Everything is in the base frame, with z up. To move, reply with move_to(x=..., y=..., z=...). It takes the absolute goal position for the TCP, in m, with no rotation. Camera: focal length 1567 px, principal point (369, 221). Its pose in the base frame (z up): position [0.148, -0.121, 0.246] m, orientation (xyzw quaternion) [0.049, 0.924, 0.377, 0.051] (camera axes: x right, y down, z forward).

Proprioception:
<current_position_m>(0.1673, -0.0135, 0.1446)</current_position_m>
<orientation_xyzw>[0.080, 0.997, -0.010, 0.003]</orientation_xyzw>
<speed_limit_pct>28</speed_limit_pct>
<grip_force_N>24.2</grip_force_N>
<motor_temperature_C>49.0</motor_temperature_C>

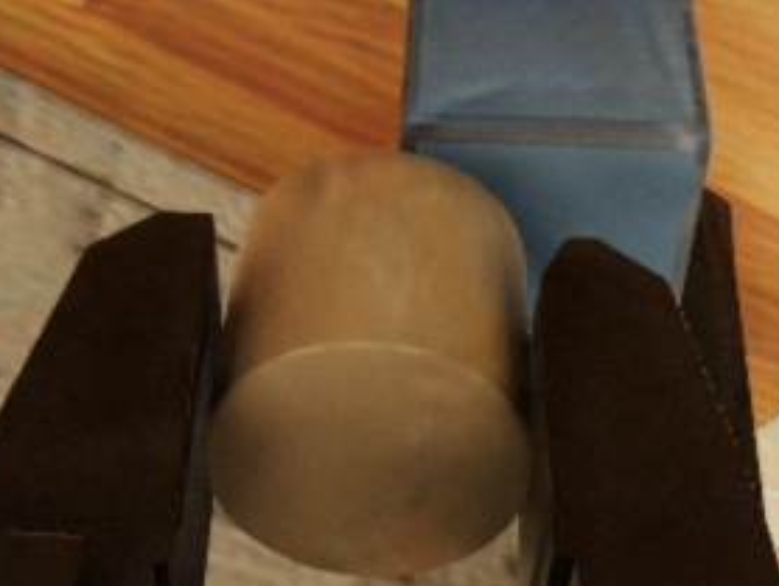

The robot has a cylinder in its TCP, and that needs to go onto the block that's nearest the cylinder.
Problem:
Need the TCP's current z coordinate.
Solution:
0.1446 m
